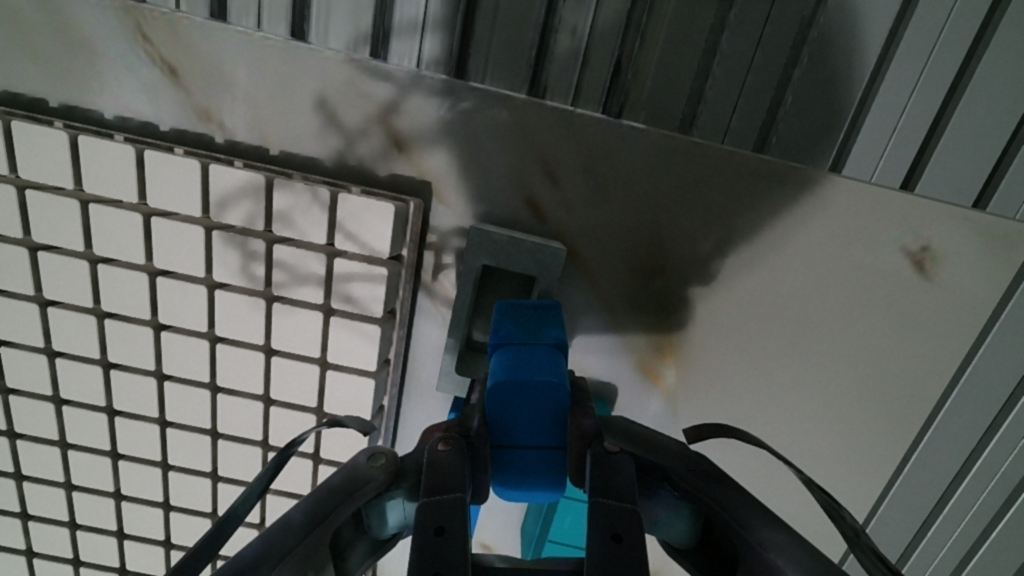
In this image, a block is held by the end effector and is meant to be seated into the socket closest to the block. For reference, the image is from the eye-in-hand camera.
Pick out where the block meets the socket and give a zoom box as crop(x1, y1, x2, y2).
crop(400, 190, 680, 470)
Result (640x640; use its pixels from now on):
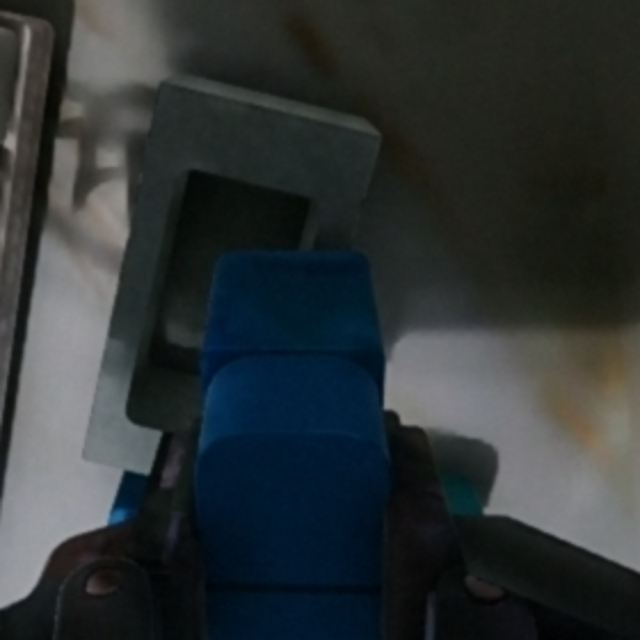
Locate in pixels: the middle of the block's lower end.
(292, 379)
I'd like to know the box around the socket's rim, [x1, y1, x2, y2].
[122, 165, 325, 453]
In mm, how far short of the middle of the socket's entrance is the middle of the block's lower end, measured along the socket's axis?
11 mm
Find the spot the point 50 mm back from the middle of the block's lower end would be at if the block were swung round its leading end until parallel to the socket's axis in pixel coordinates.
(297, 515)
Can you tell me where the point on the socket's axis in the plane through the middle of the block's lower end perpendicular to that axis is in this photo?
(215, 333)
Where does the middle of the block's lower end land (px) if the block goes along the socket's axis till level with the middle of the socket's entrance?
(292, 359)
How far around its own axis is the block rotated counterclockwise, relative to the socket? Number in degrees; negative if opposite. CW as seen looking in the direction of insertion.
15
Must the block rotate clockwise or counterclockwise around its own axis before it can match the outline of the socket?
clockwise
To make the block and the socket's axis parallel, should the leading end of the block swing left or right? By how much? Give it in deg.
0°
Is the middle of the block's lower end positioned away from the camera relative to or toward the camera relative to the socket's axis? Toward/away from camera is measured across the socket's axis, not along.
away
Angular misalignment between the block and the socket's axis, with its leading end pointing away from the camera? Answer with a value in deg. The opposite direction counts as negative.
-9
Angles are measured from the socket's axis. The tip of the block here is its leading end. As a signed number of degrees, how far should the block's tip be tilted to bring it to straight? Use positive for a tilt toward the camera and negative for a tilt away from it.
-9°
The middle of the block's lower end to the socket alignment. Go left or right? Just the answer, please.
left
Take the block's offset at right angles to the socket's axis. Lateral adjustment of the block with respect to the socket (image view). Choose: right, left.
Left
